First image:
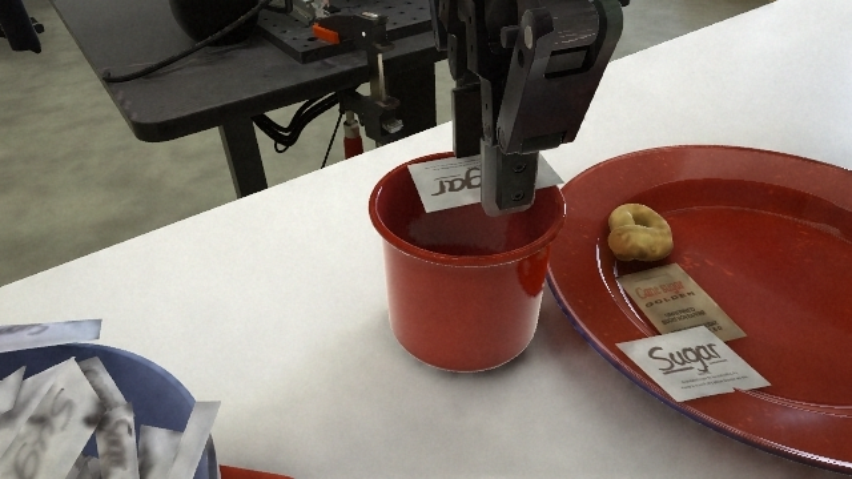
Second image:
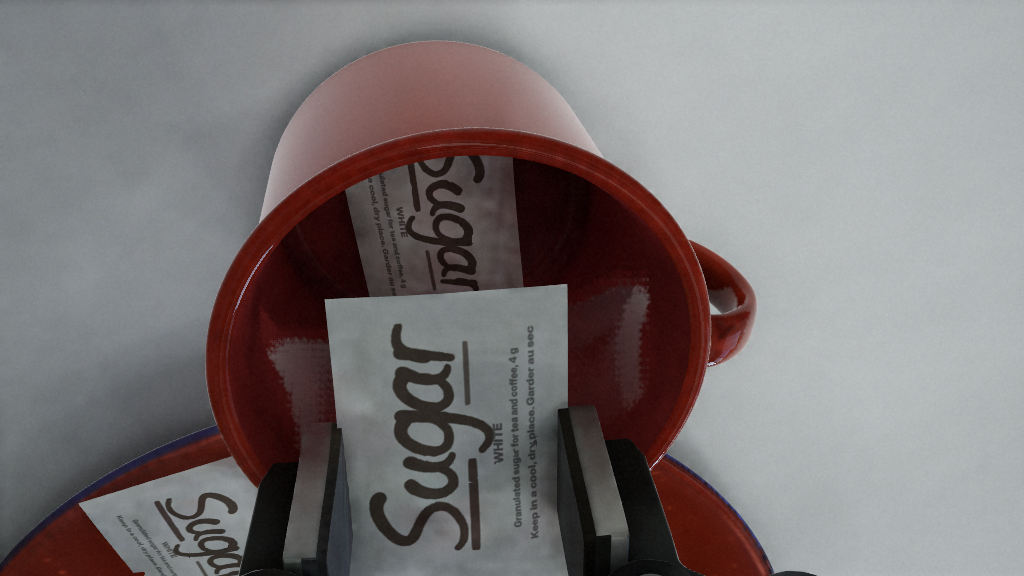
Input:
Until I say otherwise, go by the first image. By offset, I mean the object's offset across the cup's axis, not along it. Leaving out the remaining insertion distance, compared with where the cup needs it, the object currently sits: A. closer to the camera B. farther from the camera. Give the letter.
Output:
A

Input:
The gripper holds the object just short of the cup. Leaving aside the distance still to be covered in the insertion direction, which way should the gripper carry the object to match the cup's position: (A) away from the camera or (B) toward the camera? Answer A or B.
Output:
A

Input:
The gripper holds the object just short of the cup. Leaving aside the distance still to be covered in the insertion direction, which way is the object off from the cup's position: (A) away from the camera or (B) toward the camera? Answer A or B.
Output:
B

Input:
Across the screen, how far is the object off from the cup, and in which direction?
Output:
4.5 mm to the right

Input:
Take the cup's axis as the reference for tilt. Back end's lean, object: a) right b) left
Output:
b

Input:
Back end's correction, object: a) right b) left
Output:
a
